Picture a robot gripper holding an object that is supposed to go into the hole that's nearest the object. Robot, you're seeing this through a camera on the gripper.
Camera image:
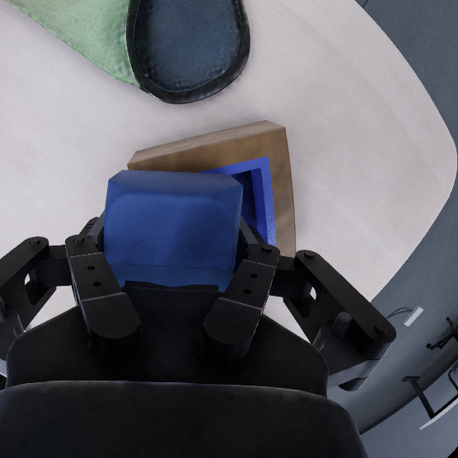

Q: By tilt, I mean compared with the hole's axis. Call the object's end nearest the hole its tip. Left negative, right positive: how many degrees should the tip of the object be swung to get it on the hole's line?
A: 2°

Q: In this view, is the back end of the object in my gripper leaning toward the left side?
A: No

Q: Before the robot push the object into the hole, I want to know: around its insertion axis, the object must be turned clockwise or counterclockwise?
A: Counterclockwise

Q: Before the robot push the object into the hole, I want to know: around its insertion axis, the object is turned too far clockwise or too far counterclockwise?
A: Too far clockwise

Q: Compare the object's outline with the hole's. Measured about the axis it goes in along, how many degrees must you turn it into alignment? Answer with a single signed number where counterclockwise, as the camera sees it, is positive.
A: +17 degrees

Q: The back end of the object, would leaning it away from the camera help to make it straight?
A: Yes

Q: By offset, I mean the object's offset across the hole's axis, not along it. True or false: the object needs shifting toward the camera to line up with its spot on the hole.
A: False

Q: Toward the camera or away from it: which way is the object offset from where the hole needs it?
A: Toward

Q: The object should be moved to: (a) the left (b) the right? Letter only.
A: b
